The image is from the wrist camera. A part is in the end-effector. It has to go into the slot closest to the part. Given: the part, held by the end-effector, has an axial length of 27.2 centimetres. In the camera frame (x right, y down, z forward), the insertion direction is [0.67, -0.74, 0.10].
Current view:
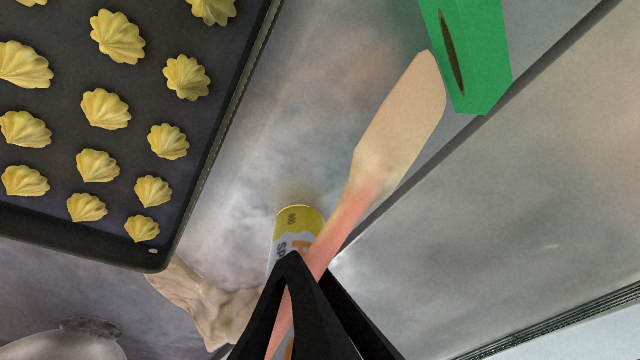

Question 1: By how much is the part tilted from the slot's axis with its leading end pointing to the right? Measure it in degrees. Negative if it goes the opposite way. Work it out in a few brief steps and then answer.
Leading end at (439, 74)
50 mm back along its center line: (402, 130)
If it were straight, that would be at (391, 128)
The difference has a component of 9.1 px to the right
At about 1.61 px/mm, that's 9.1 / 1.61 = 5.7 mm
Its rear end leans asin(5.7 / 50) = 7° that way, so its leading end points to the left
Answer: -7
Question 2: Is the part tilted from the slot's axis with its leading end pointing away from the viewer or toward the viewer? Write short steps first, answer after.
If it were straight, the part would be seen about 50° from end-on
It's seen about 43° from end-on
Its rear end leans 50 - 43 = 7° toward the viewer, so its leading end points away from the viewer
Answer: away
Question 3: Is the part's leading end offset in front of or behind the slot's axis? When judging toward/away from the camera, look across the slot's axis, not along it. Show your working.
Leading end at (439, 74), slot at (452, 57)
Gap along the axis ≈ 5.5 mm
Pushed straight in, it lands at (444, 69)
Its miss has a component of 13.9 px away from the viewer
Scale that way ≈ 1.3 px/mm
Offset = 13.9 / 1.3 = 10.7 mm
Answer: behind
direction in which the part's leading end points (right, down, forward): [0.57, -0.79, 0.23]
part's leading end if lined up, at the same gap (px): (447, 63)
